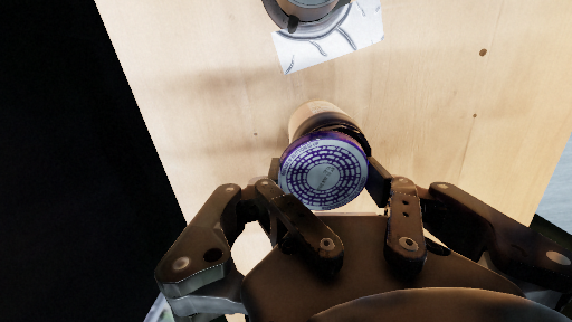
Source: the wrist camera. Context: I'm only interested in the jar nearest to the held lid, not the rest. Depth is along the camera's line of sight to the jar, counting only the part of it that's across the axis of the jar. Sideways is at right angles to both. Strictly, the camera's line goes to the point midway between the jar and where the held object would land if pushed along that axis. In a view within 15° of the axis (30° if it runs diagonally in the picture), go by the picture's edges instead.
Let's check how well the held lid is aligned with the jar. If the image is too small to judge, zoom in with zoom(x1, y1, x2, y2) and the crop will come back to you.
zoom(210, 80, 390, 260)
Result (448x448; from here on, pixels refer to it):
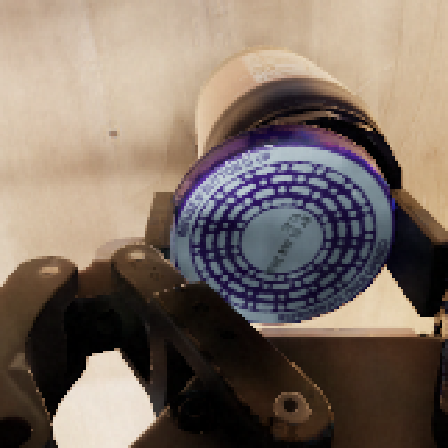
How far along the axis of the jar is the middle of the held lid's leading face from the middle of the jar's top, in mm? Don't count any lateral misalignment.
11.7 mm
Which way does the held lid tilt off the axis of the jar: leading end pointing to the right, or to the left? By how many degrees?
Right, 3°
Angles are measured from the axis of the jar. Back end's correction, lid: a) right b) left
a
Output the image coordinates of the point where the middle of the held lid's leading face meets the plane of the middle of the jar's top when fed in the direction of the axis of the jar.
[271, 209]
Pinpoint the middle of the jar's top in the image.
[312, 206]
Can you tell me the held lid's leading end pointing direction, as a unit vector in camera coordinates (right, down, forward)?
[0.00, -0.52, 0.85]
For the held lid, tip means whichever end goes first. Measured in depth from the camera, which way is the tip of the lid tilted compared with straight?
Toward the camera
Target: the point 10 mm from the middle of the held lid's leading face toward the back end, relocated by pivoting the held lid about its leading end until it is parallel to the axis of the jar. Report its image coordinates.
[283, 241]
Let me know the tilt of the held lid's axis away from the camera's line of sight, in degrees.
36°
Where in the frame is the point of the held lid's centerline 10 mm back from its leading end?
[282, 245]
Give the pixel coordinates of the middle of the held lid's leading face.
[277, 225]
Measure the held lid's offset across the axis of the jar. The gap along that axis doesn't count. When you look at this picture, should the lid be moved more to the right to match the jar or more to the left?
right
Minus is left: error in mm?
-12.2 mm
